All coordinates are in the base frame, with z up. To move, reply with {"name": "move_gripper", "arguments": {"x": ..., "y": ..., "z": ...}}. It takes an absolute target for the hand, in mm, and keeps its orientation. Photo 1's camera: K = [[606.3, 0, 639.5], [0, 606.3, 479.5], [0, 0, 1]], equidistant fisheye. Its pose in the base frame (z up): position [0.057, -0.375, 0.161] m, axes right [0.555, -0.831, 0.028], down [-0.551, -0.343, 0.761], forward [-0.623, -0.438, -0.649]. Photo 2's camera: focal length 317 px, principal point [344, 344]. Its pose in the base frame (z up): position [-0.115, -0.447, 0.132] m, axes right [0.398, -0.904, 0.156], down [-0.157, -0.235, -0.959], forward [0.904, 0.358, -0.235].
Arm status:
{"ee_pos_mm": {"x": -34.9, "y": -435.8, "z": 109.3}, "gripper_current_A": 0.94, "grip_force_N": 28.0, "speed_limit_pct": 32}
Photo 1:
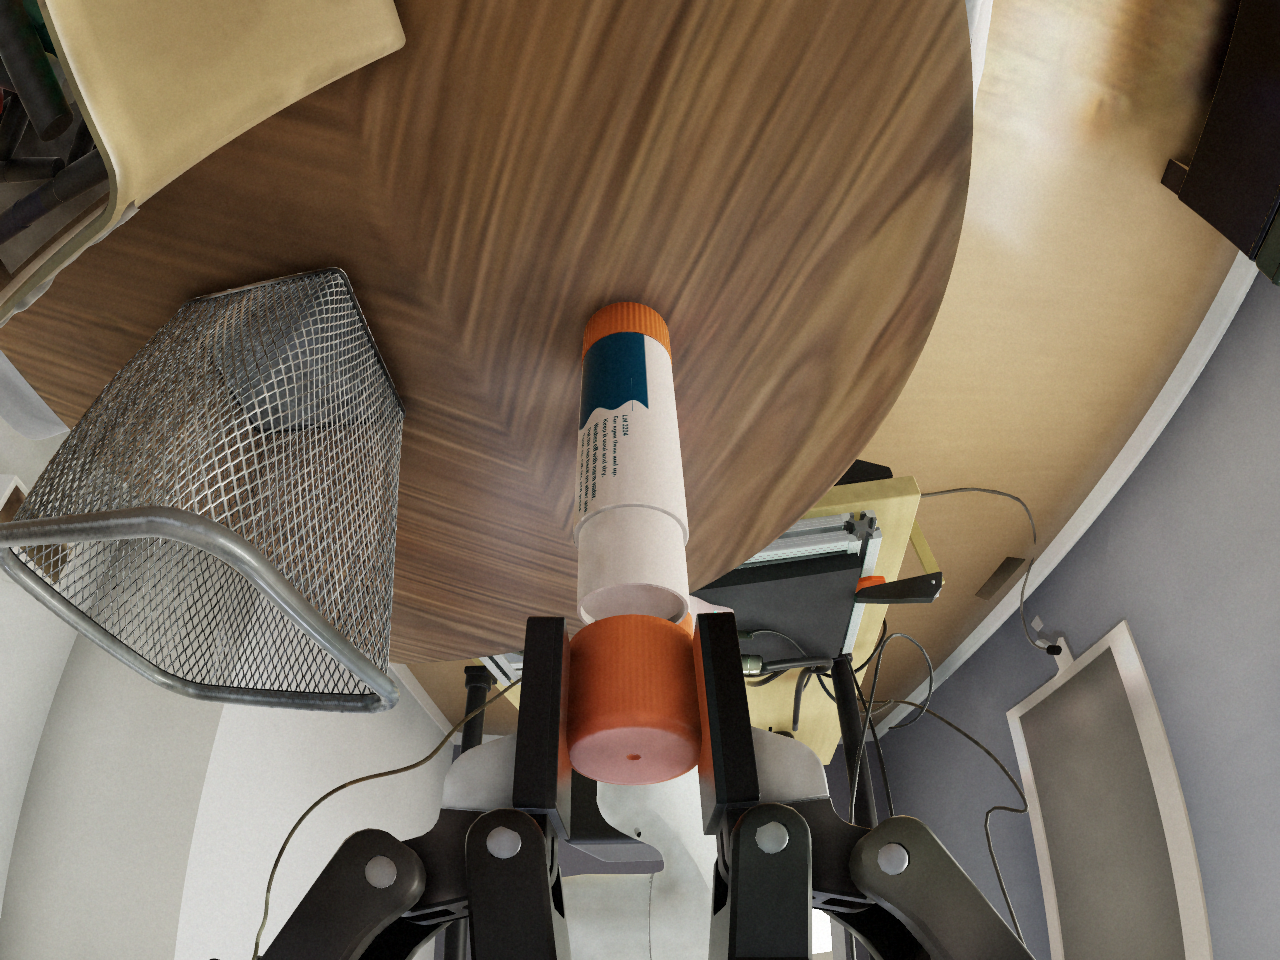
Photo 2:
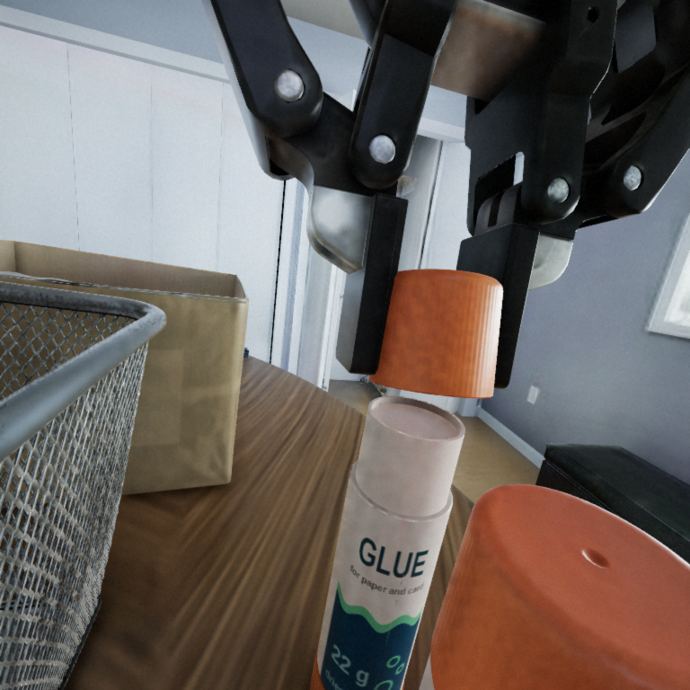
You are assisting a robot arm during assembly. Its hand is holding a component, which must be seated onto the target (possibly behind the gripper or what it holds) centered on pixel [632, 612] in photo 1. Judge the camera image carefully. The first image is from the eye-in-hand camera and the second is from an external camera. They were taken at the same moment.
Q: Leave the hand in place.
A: {"name": "move_gripper", "arguments": {"x": -34.9, "y": -435.8, "z": 109.3}}
